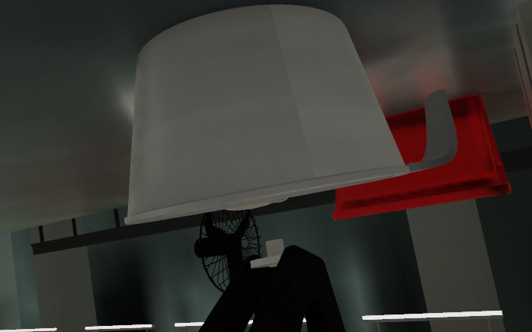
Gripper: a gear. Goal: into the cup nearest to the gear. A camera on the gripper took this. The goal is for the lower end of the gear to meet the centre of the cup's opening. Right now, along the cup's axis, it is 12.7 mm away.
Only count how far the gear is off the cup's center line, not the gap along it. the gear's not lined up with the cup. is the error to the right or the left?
to the left
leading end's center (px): [274, 240]
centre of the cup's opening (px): [270, 199]
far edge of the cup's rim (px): [270, 201]
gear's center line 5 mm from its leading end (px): [276, 257]
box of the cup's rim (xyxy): [135, 174, 400, 223]
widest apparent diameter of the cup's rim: 269 px
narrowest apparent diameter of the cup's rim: 6 px
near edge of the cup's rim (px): [270, 196]
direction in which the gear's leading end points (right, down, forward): [-0.15, -0.95, 0.28]
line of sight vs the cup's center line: 89 deg
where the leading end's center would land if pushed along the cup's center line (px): [266, 199]
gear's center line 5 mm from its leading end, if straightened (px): [277, 257]
